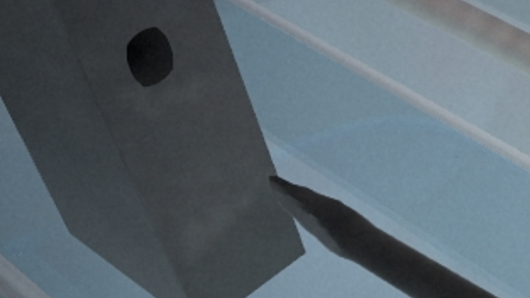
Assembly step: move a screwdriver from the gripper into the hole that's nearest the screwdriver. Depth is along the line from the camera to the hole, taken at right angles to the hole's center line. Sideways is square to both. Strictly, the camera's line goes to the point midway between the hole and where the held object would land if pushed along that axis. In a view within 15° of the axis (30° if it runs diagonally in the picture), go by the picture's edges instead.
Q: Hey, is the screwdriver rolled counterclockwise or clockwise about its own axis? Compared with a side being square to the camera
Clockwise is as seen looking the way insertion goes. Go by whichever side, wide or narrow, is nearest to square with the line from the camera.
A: clockwise
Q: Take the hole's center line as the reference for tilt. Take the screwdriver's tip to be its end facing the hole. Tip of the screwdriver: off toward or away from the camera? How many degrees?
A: Away, 5°
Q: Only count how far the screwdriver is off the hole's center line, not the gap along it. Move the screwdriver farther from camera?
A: No
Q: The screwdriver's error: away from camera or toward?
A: Away from the camera.
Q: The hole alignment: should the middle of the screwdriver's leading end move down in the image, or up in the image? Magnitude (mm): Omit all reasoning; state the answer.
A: 5.2 mm up
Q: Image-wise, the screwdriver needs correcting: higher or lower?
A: Higher
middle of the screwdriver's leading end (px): [275, 190]
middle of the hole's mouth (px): [150, 57]
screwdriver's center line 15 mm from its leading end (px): [357, 239]
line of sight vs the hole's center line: 39 degrees
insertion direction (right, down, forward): [-0.71, -0.41, 0.57]
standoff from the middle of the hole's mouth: 19.7 mm
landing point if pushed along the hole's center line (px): [171, 124]
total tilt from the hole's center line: 5 degrees
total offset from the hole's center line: 9.3 mm
